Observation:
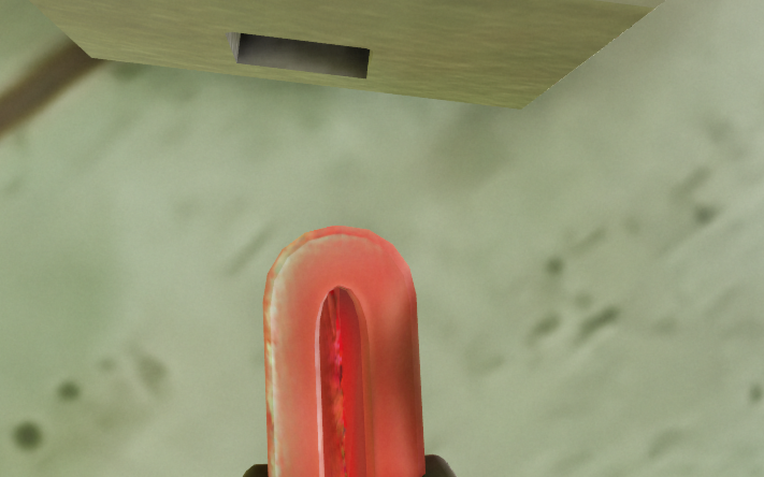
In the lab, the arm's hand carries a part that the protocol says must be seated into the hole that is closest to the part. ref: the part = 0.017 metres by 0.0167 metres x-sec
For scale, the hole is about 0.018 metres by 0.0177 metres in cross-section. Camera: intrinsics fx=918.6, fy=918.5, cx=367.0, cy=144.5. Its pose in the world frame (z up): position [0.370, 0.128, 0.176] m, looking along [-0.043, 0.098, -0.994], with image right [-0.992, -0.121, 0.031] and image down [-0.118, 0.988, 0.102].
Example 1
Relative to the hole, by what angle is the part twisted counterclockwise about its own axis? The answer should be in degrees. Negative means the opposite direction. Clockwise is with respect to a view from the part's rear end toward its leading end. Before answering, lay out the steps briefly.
Across its leading end, its midline runs from [294, 229] to [376, 225]
Matched to the hole, that would run from [294, 229] to [376, 225]
So it's rolled about 0°
Final answer: 0
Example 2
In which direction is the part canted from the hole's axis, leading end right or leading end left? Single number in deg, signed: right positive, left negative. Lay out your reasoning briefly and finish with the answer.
Leading end at [335, 227]
20 mm back along its center line: [343, 399]
If it were straight, that would be at [316, 398]
The difference has a component of 26.9 px right
At about 8.56 px/mm, that's 26.9 / 8.56 = 3.1 mm
Its rear end leans asin(3.1 / 20) = 9° that way, so its leading end points left
Final answer: -9
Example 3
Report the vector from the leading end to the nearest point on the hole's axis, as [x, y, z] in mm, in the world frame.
[6.9, 1.4, -5.8]
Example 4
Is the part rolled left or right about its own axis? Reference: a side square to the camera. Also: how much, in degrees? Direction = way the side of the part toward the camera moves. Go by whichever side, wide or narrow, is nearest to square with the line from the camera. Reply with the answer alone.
1° right
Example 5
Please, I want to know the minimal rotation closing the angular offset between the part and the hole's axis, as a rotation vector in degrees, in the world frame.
[0, 2, -9]
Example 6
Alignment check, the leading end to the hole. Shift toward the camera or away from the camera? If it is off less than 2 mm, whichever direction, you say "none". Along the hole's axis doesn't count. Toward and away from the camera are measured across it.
Away
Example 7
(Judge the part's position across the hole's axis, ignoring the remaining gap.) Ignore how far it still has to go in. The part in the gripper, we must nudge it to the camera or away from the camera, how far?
Away from the camera, 6.1 mm.
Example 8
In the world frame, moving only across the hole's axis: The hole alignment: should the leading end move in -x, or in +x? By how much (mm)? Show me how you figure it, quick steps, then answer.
Move right ≈ -6.8 mm, along [-1.00, 0.00, -0.01]
Move away from the camera ≈ 6.1 mm, along [0.01, 0.23, -0.97]
x: -6.8 × -1.0 + 6.1 × 0.01 = 6.9 mm
Final answer: 6.9 mm +x
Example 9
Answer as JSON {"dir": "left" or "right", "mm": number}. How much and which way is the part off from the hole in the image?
{"dir": "right", "mm": 6.8}
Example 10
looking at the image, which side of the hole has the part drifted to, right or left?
right
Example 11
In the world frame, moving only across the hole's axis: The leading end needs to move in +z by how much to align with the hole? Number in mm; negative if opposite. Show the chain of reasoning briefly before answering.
Move right ≈ -6.8 mm, along [-1.00, 0.00, -0.01]
Move away from the camera ≈ 6.1 mm, along [0.01, 0.23, -0.97]
z: -6.8 × -0.01 + 6.1 × -0.97 = -5.8 mm
Final answer: -5.8
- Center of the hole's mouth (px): [300, 56]
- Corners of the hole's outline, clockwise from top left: [223, 31], [374, 49], [366, 78], [236, 63]
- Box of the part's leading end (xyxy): [292, 223, 381, 231]
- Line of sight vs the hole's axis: 77°
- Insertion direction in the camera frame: [0.11, -0.98, 0.13]
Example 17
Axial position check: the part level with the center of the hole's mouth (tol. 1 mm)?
No
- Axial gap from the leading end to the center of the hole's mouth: 21.5 mm
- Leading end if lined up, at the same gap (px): [280, 223]
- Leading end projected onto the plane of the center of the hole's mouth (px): [356, 52]
